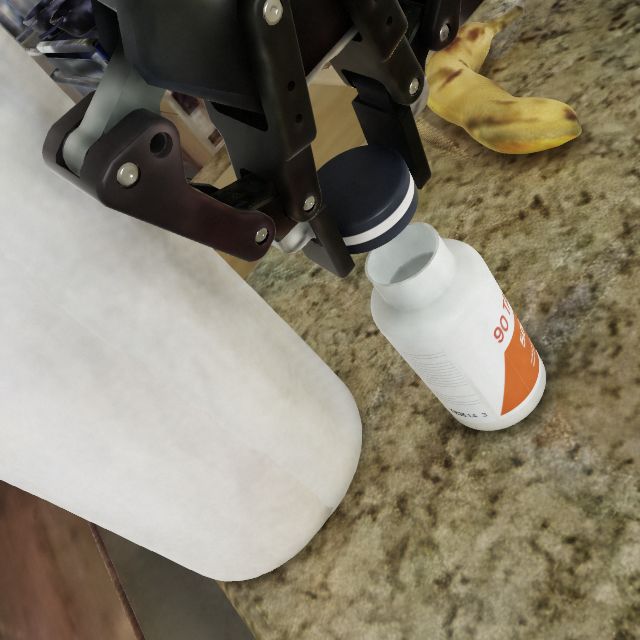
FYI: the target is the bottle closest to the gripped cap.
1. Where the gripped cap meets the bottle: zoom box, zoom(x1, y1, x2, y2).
zoom(270, 140, 460, 330)
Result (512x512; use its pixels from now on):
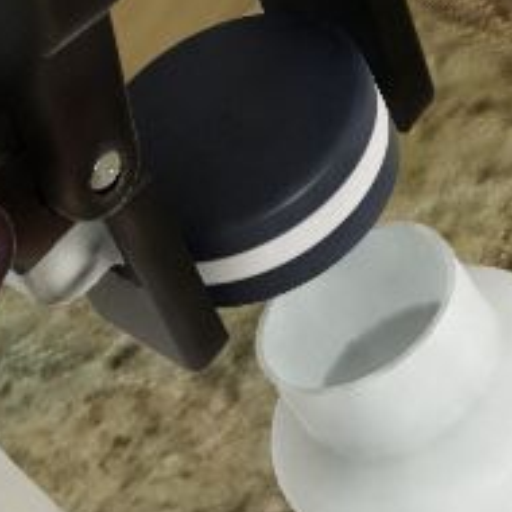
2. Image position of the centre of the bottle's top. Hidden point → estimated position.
[352, 306]
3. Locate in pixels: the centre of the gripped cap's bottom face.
[260, 193]
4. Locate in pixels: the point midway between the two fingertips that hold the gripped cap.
[265, 216]
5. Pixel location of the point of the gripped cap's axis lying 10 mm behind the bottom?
[231, 142]
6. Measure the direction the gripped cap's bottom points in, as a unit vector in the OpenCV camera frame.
[0.42, 0.53, 0.73]
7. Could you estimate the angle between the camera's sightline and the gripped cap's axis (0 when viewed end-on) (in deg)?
49°
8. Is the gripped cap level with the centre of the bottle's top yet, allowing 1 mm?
No
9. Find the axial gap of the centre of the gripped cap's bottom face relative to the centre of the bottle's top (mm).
23 mm
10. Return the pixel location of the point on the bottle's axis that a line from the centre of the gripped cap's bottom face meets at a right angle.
[275, 197]
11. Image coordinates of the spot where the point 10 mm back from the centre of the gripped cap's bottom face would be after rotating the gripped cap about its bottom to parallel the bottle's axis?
[223, 142]
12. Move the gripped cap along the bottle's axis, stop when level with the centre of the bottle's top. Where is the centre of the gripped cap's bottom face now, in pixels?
[337, 301]
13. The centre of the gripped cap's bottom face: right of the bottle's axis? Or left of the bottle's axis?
Left
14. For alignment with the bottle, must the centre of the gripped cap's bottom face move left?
No
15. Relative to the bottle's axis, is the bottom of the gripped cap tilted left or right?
Left
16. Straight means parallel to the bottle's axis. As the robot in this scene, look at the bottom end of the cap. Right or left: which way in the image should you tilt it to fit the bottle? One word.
right
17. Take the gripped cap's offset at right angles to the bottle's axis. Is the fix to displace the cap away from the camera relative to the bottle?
No
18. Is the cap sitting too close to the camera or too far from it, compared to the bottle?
Too far
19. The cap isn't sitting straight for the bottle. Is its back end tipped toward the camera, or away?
Toward
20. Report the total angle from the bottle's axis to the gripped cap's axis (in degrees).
8°
